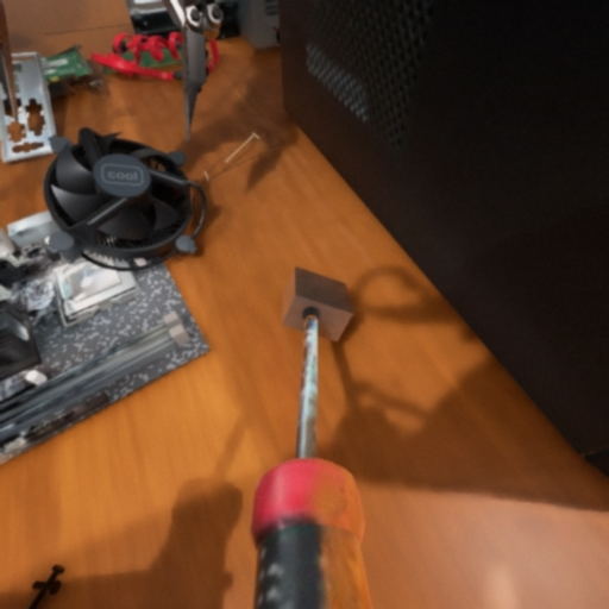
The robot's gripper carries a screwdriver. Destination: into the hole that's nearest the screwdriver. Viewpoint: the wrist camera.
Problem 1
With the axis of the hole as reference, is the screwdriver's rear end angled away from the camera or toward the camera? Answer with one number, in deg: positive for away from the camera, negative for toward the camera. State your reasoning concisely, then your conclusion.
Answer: Leading end at (311, 318)
50 mm back along its center line: (314, 382)
If it were straight, that would be at (316, 388)
The difference has a component of 5.3 px toward the camera
At about 1.7 px/mm, that's 5.3 / 1.7 = 3.1 mm
Its rear end leans asin(3.1 / 50) = 4° that way, so its leading end points away from the camera
Final answer: -4
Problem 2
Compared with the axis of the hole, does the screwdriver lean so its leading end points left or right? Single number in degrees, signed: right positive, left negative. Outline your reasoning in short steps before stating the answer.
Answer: Leading end at (311, 318)
50 mm back along its center line: (314, 382)
If it were straight, that would be at (316, 388)
The difference has a component of 1.6 px left
At about 2.41 px/mm, that's 1.6 / 2.41 = 0.7 mm
Its rear end leans asin(0.7 / 50) = 1° that way, so its leading end points right
Final answer: 1
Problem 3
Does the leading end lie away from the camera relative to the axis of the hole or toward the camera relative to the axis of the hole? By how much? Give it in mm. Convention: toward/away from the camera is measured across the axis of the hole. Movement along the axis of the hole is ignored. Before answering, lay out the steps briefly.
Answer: Leading end at (311, 318), hole at (311, 314)
Gap along the axis ≈ 3.6 mm
Pushed straight in, it lands at (311, 315)
Its miss has a component of 0.5 px away from the camera
Scale that way ≈ 1.49 px/mm
Offset = 0.5 / 1.49 = 0.3 mm
Final answer: 0.3 mm away
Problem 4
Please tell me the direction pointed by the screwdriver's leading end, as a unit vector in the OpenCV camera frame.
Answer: [-0.01, -0.49, 0.87]
